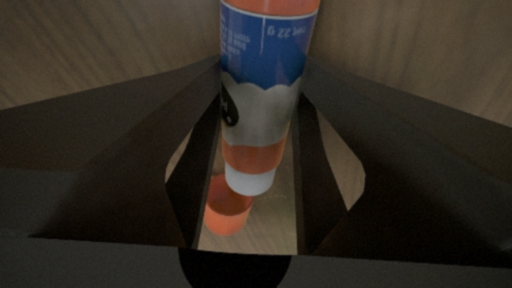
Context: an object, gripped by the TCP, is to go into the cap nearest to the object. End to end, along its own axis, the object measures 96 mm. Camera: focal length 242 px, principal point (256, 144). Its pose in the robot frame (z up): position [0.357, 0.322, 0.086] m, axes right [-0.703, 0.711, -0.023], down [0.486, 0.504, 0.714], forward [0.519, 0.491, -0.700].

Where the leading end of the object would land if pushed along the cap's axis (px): (245, 192)

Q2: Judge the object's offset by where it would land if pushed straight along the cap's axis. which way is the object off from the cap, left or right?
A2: right

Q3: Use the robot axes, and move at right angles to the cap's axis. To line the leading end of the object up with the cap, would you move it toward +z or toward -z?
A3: +z
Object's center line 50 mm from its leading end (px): (259, 90)

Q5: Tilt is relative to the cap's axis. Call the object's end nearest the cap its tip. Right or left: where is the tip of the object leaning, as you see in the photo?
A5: right

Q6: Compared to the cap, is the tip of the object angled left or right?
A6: Right.

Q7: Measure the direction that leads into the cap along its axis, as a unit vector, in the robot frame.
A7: [0.82, 0.57, 0.00]
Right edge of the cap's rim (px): (252, 197)
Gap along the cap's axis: 15.6 mm

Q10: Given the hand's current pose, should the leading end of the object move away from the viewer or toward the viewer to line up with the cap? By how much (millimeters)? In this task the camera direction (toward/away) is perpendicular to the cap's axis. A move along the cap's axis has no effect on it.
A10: Toward, 2.4 mm
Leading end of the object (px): (249, 175)

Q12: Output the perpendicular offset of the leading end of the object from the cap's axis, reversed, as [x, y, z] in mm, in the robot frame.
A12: [4.9, -7.1, 1.5]
